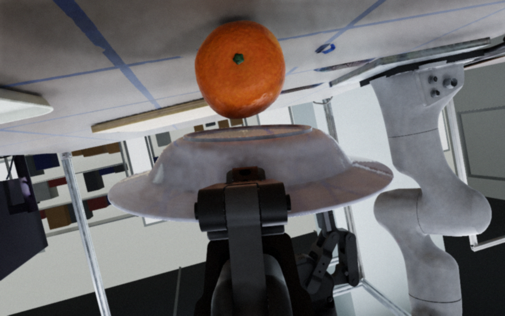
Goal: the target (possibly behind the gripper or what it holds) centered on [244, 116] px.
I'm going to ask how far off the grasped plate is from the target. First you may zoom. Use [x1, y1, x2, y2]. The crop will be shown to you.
[120, 20, 350, 250]
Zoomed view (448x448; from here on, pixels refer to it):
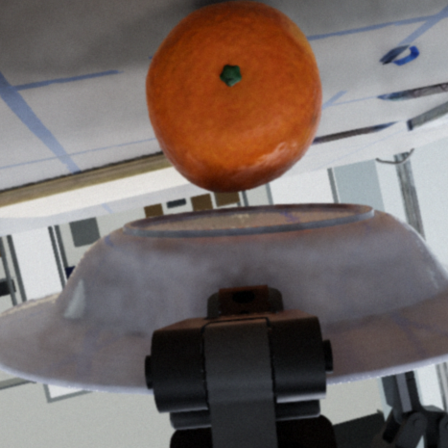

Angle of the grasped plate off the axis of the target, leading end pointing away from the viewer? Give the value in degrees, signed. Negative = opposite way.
-6

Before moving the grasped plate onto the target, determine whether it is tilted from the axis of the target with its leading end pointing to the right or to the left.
Right

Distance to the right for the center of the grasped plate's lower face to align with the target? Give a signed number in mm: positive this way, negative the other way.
-0.3

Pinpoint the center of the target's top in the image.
(241, 188)

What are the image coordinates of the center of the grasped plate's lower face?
(248, 214)

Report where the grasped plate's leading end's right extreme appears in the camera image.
(371, 205)

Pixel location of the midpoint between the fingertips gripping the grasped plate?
(247, 332)

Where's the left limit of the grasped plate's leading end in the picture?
(124, 223)

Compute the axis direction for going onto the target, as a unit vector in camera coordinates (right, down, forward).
[-0.21, -0.97, -0.07]

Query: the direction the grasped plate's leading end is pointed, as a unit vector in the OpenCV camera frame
[-0.07, -0.98, -0.17]

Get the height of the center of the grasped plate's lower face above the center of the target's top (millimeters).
11.6 mm

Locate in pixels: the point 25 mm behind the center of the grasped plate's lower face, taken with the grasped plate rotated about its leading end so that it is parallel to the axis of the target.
(260, 273)

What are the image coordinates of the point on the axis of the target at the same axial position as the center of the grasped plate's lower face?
(247, 215)

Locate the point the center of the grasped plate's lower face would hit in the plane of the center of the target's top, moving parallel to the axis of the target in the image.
(242, 187)

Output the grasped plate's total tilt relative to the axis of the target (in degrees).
10°
